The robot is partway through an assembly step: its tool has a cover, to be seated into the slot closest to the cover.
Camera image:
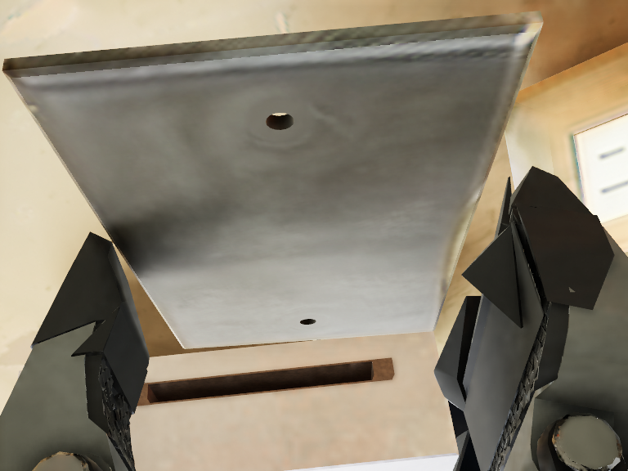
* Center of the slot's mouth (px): (260, 382)
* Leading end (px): (308, 336)
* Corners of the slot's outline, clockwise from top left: (147, 384), (372, 361), (374, 379), (147, 403)
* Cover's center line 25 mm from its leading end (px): (304, 301)
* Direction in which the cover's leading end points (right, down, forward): [0.03, 0.45, 0.89]
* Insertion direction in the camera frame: [0.05, 0.56, 0.83]
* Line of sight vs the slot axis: 23.2°
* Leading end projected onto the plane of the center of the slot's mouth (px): (315, 390)

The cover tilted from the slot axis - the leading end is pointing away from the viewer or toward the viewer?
Away

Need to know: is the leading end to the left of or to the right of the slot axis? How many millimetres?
15.7 mm right

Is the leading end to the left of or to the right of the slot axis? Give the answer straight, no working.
Right

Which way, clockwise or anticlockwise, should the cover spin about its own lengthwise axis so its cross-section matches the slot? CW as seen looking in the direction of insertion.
Anticlockwise

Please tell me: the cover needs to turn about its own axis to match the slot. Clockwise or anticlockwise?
Anticlockwise

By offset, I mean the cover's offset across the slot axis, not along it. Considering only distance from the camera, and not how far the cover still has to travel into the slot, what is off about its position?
It is too close to the camera
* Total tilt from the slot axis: 6.8°
